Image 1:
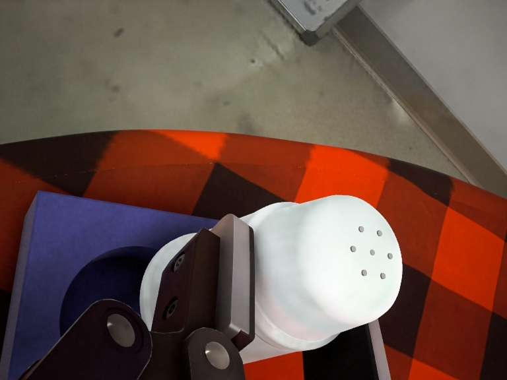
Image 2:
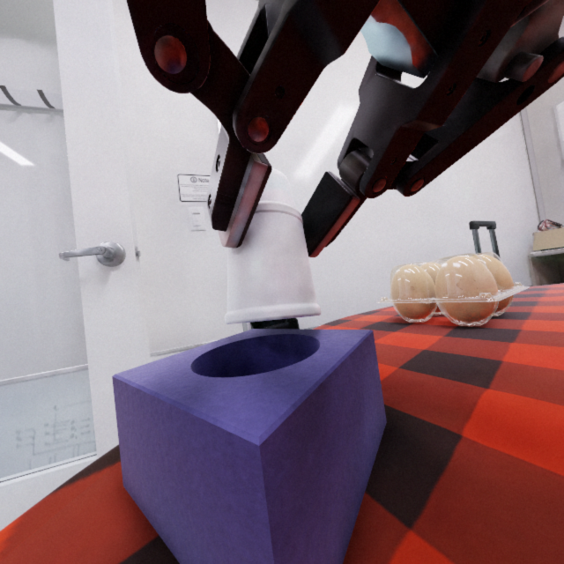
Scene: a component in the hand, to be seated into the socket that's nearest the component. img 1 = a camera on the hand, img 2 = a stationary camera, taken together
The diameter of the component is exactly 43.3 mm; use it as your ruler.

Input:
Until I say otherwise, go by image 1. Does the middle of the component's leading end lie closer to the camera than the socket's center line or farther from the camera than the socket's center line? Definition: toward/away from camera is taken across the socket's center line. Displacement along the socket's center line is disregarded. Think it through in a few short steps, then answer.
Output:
Image 1: leading end at (203, 302), socket at (137, 319)
Image 2: leading end at (273, 319), socket at (258, 349)
Let g be the gap along the axis, d the offset away from image 1's camera, and s the offset downward in image 1
s ≈ 0.6 mm
In image 1 it looks 20.6 mm out along the axis: 0.28 g + 0.96 d - 0.01 s = 20.6
In image 2 it looks 11.7 mm out along the axis: 0.97 g + 0.23 d - 0.11 s = 11.7
Solving: g = 7.6 mm, d = 19.3 mm
Answer: Farther

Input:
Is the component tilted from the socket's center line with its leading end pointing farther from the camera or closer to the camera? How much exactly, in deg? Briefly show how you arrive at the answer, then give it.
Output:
If it were straight, the component would be seen about 23° from end-on
It's seen about 31° from end-on
Its rear end leans 31 - 23 = 8° farther from the camera, so its leading end points closer to the camera
Answer: Closer, 8°
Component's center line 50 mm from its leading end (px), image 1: (305, 272)
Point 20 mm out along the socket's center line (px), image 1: (157, 313)
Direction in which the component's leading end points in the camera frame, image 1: [-0.56, 0.29, 0.77]
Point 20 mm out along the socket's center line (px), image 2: (251, 295)
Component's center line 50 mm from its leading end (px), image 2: (265, 218)
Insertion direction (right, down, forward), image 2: [0.13, 0.99, -0.04]
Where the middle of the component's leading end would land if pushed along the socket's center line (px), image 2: (276, 336)
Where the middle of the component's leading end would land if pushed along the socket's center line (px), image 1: (194, 305)
